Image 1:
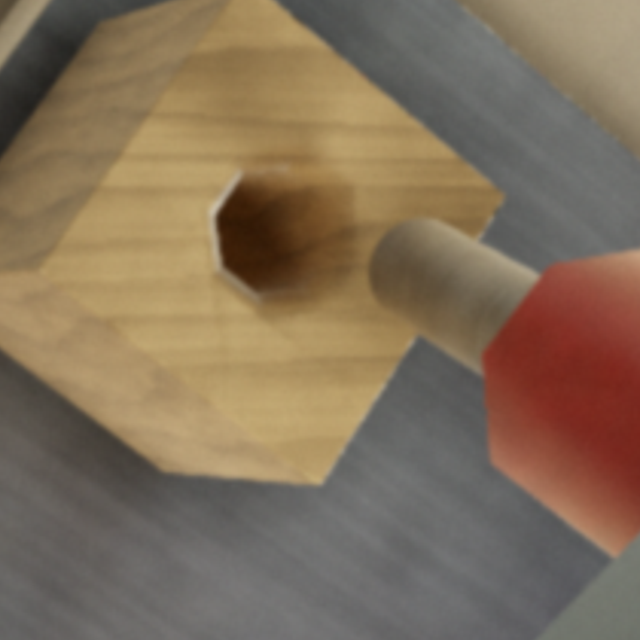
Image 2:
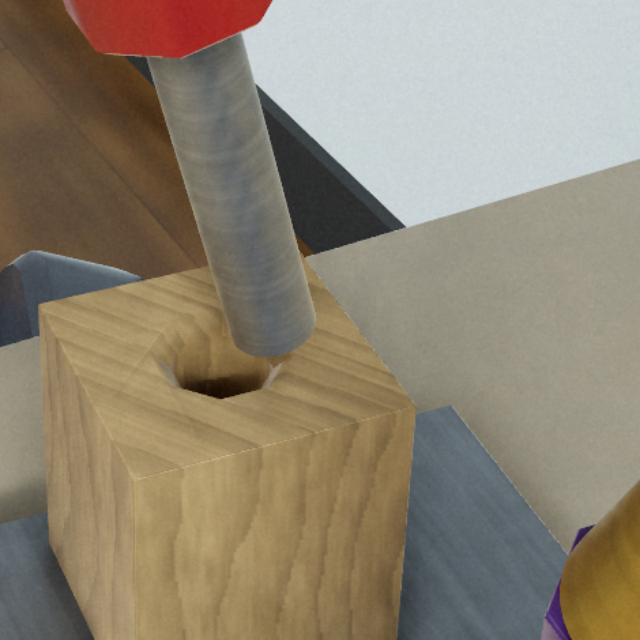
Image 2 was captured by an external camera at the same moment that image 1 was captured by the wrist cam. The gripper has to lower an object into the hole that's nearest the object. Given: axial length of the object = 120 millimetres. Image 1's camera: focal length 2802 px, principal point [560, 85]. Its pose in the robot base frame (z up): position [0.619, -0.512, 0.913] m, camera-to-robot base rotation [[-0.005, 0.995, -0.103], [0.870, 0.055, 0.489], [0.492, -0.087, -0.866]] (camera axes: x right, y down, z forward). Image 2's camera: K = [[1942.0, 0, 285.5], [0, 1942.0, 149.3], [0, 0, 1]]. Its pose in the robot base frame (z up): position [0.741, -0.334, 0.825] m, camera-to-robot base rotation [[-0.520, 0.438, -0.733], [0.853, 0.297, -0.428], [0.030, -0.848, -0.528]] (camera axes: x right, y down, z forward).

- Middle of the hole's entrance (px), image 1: [283, 231]
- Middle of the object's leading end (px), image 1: [416, 268]
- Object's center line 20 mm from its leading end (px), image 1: [502, 320]
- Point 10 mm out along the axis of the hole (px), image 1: [335, 225]
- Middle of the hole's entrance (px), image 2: [221, 352]
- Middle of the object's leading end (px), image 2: [274, 329]
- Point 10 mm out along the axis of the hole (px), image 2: [222, 273]
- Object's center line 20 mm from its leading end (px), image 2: [231, 175]
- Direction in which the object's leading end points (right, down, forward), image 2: [0.19, 0.76, 0.62]
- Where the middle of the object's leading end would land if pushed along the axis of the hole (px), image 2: [272, 396]
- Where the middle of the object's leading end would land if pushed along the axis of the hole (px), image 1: [371, 271]
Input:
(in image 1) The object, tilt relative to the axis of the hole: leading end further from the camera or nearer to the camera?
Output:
Further
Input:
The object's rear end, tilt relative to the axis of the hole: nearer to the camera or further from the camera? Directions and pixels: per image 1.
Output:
Nearer
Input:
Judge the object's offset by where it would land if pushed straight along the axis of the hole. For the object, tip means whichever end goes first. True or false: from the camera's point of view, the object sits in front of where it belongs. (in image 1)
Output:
False
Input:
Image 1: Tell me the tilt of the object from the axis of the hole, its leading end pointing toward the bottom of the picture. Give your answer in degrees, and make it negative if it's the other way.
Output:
-12
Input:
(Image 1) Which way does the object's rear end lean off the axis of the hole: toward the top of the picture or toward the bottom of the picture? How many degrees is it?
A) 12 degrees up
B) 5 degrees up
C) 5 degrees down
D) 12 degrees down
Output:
D
